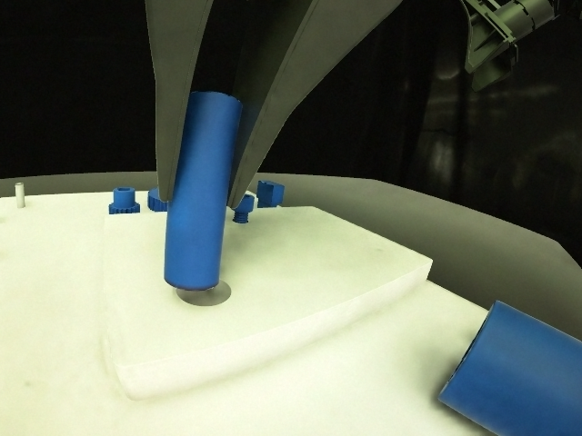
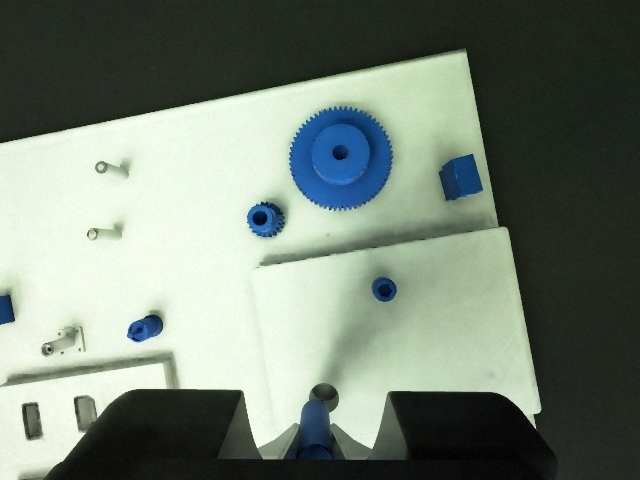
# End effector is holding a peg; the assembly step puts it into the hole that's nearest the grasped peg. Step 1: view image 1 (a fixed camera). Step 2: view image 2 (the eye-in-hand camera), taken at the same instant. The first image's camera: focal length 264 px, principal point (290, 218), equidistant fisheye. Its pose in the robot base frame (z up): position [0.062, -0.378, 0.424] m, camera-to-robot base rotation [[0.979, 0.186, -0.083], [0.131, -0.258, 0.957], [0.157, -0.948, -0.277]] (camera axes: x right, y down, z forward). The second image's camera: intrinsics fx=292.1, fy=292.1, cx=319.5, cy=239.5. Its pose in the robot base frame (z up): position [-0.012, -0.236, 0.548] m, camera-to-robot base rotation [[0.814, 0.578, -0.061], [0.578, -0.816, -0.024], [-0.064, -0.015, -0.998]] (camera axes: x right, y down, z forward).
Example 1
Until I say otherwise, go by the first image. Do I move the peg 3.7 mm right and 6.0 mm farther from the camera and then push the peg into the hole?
Not yet. Swing the peg's rear end 3° left and 10° closer to the camera, pivoting on its leading end. Then make that move, and guide it straight in.
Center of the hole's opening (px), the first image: (203, 289)
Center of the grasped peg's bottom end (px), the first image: (191, 280)
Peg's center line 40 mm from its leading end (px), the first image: (207, 133)
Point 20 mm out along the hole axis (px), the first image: (205, 229)
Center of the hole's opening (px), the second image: (324, 398)
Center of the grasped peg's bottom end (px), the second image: (315, 414)
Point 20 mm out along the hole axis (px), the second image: (322, 418)
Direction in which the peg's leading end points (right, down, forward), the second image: [-0.01, 0.17, 0.99]
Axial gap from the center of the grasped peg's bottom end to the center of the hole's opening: 6.9 mm
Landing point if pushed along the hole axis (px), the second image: (316, 407)
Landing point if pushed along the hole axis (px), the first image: (191, 300)
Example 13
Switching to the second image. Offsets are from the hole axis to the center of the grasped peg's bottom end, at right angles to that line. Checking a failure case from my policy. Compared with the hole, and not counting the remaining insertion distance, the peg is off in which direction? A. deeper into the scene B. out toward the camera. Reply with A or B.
A
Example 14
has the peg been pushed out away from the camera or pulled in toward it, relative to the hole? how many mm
pushed out away from the camera, 5.8 mm
